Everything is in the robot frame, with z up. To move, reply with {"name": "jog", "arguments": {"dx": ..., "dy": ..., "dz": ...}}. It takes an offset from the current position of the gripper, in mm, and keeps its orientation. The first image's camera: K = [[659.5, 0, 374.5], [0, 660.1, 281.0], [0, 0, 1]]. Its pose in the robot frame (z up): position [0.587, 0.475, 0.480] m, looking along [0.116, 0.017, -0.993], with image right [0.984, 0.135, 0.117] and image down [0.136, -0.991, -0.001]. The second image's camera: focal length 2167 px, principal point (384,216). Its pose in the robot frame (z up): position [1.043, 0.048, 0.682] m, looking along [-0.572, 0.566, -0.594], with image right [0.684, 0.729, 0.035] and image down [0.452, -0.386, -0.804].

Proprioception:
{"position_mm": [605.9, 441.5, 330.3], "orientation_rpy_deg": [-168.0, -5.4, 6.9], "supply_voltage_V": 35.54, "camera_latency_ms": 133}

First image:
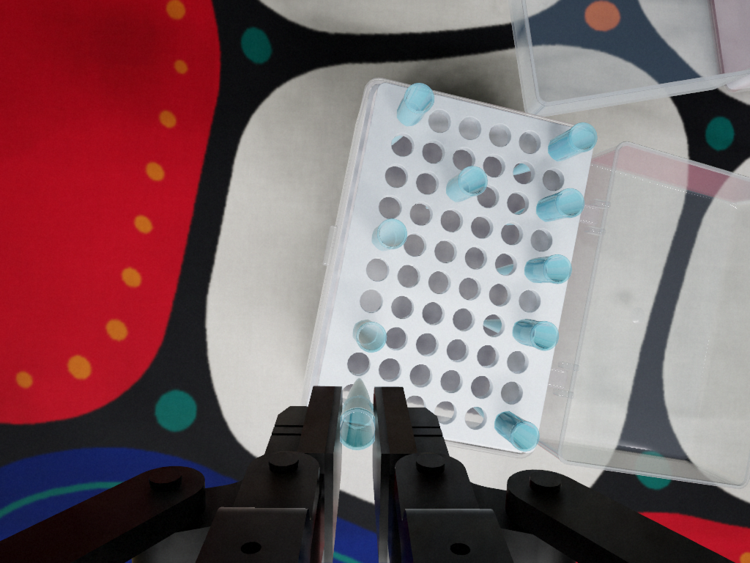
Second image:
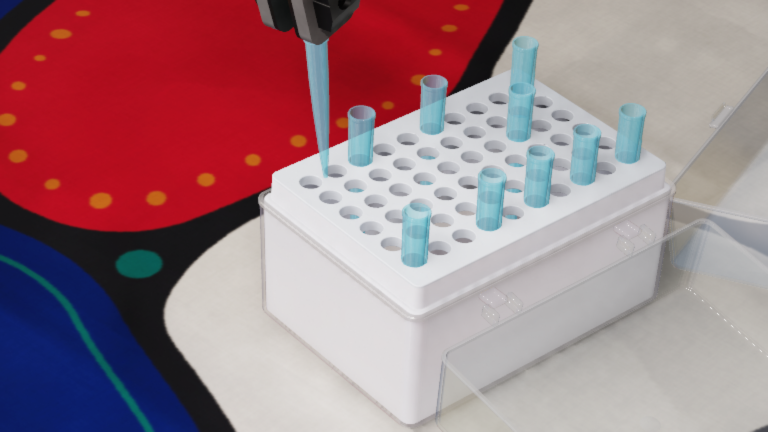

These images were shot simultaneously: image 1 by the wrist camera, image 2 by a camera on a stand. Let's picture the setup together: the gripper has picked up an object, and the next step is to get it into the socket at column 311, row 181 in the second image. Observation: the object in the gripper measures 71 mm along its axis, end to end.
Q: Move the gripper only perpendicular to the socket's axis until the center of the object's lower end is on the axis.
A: {"name": "jog", "arguments": {"dx": -1.4, "dy": -5.3, "dz": 0.0}}
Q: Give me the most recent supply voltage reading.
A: 35.54 V
